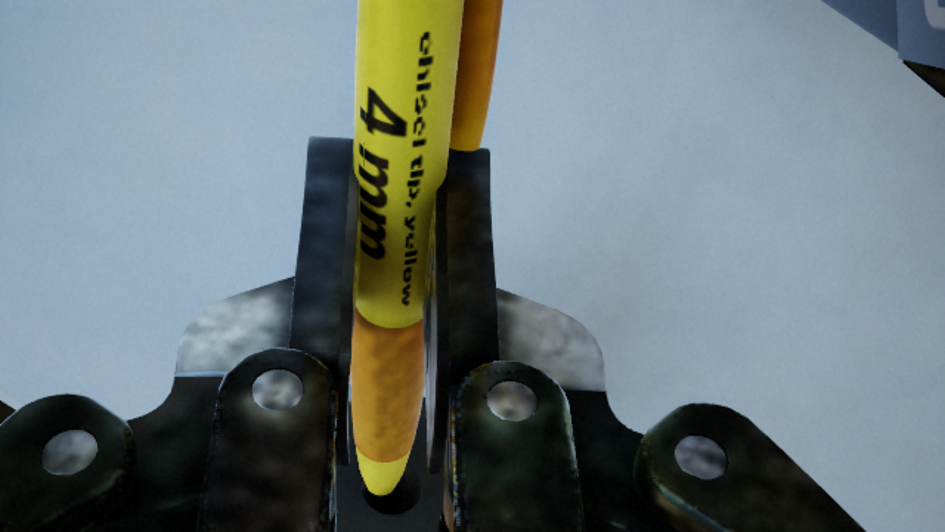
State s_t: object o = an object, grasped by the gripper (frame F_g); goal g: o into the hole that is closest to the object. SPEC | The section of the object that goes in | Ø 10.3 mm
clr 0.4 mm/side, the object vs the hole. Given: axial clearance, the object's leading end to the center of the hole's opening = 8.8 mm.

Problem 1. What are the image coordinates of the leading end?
[380, 483]
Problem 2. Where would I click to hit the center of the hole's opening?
[392, 487]
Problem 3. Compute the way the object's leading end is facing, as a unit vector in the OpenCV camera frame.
[-0.09, 0.67, 0.74]
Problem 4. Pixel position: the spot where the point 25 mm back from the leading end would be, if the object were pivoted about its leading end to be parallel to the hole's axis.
[385, 402]
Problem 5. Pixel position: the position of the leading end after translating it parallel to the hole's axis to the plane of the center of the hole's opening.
[379, 509]
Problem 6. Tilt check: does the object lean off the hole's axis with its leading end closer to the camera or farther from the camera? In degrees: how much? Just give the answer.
1° closer
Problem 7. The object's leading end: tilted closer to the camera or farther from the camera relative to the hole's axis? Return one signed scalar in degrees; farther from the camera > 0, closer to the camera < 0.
-1
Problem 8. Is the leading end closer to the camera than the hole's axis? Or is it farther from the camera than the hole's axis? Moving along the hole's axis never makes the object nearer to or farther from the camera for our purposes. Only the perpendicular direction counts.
Closer
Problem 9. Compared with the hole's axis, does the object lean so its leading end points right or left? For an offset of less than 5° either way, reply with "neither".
neither
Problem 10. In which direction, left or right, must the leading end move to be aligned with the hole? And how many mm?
2.0 mm right
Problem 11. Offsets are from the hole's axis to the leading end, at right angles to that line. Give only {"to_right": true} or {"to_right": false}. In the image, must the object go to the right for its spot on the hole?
{"to_right": true}
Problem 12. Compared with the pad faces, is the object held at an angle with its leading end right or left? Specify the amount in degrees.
0°
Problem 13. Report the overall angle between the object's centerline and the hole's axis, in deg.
1
